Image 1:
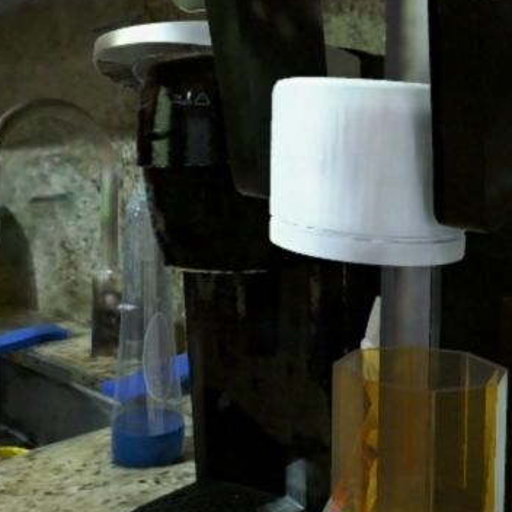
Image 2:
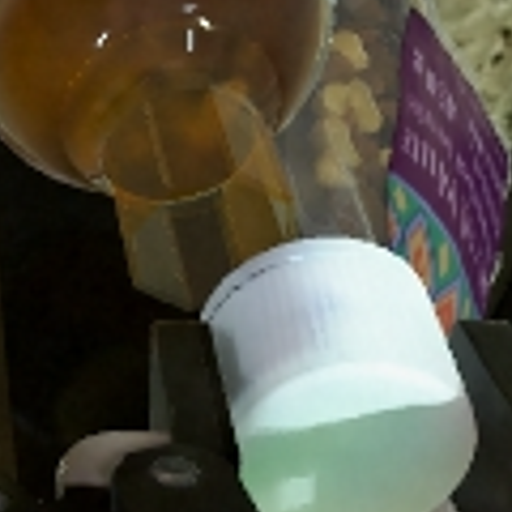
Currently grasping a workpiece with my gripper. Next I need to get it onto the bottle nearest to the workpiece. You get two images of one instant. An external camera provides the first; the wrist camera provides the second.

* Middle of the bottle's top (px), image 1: (419, 365)
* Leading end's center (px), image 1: (365, 244)
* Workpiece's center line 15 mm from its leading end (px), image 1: (374, 151)
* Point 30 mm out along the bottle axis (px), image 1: (423, 166)
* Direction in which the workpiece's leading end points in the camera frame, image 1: [-0.07, 0.98, 0.17]
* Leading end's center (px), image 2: (312, 329)
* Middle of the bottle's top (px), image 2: (211, 244)
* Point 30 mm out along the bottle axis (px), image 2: (257, 399)
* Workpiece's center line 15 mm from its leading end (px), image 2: (328, 409)
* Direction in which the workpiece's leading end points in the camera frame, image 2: [0.03, -0.64, 0.77]
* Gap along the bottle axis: 17.7 mm
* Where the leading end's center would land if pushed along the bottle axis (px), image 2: (282, 243)
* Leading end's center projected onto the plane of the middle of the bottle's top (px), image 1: (364, 353)
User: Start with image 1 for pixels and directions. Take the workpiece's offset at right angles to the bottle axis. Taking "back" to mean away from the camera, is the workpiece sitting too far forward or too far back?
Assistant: too far back
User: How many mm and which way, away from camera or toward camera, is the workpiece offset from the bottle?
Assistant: 5.5 mm away from the camera.
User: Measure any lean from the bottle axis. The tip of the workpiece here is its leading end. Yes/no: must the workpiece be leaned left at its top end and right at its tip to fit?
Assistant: yes
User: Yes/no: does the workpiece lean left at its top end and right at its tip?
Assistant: no
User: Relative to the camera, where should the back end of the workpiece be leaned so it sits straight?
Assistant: Away from the camera
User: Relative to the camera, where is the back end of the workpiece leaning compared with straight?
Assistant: Toward the camera
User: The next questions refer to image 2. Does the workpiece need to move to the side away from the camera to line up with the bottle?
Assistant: No
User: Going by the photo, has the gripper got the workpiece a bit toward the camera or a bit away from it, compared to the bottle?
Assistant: A bit away from the camera, 4.0 mm.
